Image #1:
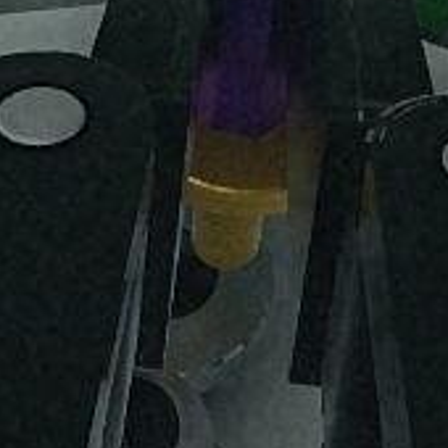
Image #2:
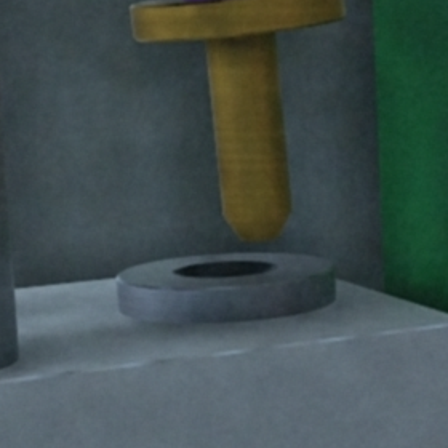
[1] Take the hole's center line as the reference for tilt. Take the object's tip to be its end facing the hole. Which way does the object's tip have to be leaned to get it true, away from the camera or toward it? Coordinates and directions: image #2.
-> Toward
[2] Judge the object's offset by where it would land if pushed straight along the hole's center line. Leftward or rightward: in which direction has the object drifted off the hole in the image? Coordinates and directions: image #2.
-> Rightward
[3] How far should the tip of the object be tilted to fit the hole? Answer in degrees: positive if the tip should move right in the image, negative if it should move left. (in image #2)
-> -2.8°
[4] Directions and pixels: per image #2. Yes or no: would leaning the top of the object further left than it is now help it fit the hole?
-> no
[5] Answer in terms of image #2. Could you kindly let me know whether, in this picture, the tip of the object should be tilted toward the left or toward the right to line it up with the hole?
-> The tip should be tilted toward the left.
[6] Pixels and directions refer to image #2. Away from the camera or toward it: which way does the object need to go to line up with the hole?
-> away
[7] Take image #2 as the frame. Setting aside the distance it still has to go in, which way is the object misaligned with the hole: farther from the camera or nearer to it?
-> Nearer
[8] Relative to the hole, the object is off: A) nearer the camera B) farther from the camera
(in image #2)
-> A
